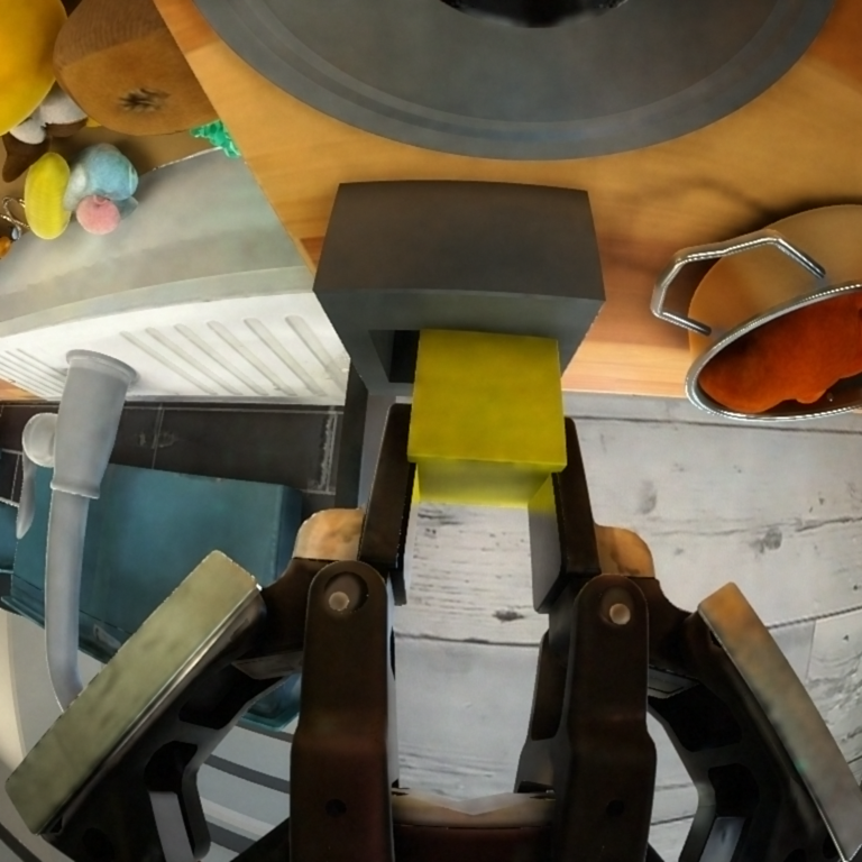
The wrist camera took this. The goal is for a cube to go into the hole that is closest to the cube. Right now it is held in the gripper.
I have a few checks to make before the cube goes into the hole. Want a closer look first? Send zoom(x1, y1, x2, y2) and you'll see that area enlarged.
zoom(240, 160, 660, 580)
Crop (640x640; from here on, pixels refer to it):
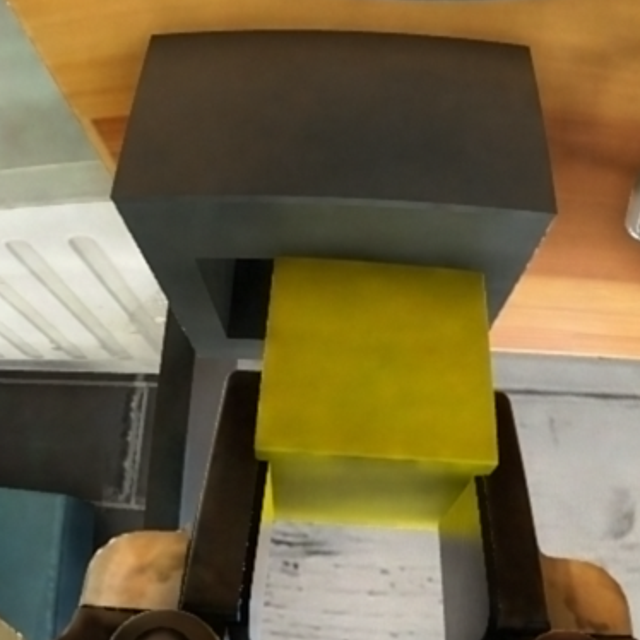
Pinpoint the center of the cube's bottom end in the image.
(369, 320)
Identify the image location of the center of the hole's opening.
(308, 306)
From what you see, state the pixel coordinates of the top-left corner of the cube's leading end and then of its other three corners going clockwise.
(274, 254), (483, 271), (441, 372), (278, 361)
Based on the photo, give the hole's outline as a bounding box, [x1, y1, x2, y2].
[193, 257, 417, 346]
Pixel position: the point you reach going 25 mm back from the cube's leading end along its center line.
(365, 473)
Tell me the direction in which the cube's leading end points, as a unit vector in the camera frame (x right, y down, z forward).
[0.07, -0.90, 0.42]
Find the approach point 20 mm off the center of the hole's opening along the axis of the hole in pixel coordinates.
(300, 427)
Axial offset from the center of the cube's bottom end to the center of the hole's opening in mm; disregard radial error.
3 mm
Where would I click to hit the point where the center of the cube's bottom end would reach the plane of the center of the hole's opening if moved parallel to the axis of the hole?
(370, 301)
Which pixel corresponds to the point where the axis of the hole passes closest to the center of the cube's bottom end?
(307, 325)
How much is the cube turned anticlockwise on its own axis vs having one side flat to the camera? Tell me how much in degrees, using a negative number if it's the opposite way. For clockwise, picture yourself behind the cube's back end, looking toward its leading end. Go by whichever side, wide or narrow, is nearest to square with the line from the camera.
-5
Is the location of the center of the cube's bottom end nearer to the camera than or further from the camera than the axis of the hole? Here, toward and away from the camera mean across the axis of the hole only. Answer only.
Nearer
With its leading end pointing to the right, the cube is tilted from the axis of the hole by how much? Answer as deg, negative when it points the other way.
0
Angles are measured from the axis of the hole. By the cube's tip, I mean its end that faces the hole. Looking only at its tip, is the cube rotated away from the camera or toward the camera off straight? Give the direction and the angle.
Away from the camera, 10°
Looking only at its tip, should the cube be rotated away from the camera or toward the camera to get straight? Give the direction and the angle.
Toward the camera, 10°
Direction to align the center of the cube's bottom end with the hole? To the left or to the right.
Left
